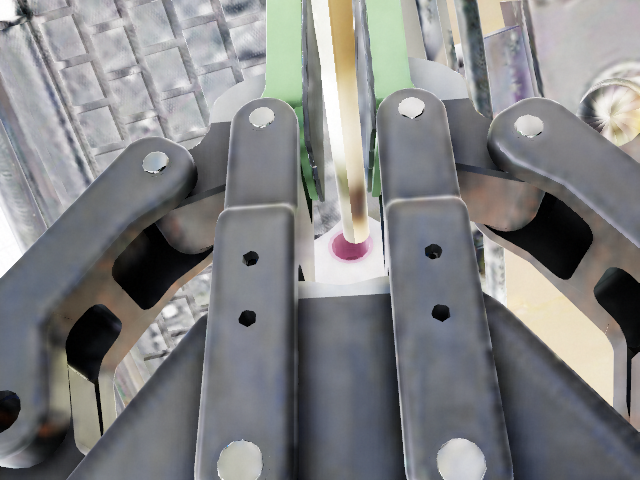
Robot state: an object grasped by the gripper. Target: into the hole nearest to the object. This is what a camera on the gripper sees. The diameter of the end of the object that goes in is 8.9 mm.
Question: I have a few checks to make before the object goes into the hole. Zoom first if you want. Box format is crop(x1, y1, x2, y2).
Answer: crop(290, 170, 410, 290)
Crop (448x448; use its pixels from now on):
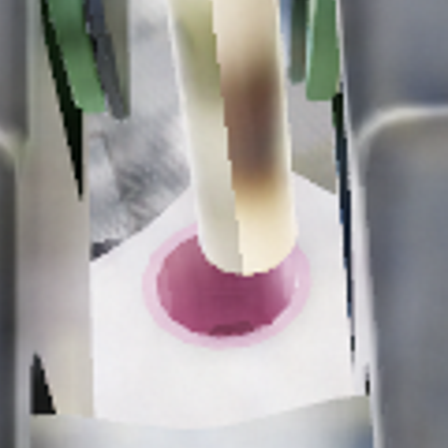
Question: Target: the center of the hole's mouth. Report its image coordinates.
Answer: [226, 281]
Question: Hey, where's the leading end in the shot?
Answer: [248, 235]
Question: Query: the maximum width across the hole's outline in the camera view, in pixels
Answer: 141
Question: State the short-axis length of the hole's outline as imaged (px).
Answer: 109
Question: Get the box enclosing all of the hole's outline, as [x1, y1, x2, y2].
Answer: [156, 228, 296, 337]
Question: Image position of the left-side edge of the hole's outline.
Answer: [155, 289]
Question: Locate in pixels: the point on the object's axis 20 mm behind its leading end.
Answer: [233, 94]
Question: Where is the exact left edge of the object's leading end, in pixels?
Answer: [199, 240]
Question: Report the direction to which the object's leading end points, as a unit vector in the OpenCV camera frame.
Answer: [0.11, 0.58, 0.80]
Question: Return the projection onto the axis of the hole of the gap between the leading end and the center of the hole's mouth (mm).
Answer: 6.2
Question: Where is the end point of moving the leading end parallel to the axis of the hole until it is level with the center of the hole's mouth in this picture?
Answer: [252, 277]
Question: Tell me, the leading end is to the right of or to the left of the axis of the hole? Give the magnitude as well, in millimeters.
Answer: 2.5 mm right
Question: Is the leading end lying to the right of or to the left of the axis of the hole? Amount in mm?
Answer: 2.5 mm right
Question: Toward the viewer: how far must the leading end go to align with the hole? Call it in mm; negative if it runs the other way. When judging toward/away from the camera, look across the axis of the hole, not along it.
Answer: 0.1
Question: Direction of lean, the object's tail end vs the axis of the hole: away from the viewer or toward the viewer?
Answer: toward
